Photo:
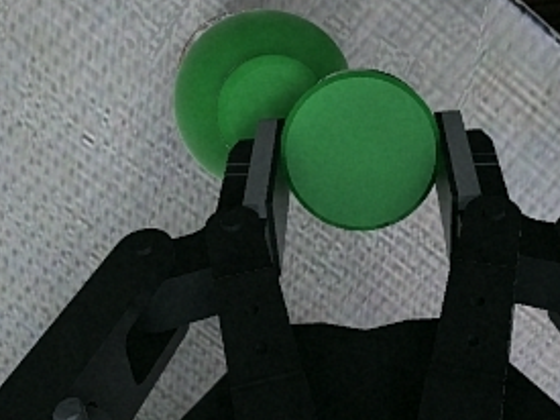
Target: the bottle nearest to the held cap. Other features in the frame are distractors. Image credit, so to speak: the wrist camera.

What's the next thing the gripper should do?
Tilt the held cap's back end 9.5 deg right, pivoting on its leading end. Move the held cap 22.0 mm left and 6.6 mm up in the image. Then push it straight on.
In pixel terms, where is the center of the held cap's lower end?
(360, 142)
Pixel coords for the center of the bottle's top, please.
(273, 111)
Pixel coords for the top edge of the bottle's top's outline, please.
(273, 54)
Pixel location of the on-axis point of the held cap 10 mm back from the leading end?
(360, 147)
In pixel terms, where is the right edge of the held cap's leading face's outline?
(435, 142)
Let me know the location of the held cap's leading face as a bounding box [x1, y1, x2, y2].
[286, 68, 435, 216]
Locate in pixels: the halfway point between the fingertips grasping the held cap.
(360, 155)
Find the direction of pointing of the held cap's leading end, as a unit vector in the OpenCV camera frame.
[0.02, -0.05, 1.00]
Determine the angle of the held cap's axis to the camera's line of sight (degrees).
7.8
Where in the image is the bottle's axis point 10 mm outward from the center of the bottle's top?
(275, 114)
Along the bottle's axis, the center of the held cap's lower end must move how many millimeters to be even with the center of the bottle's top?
Hard to tell from nearly end-on: about 18 to 43 mm. A side view would settle it.
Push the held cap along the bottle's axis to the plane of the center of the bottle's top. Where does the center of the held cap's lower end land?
(347, 132)
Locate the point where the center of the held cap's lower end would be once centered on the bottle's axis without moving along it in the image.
(278, 118)
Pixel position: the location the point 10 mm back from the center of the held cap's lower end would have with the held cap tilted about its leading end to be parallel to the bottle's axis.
(367, 147)
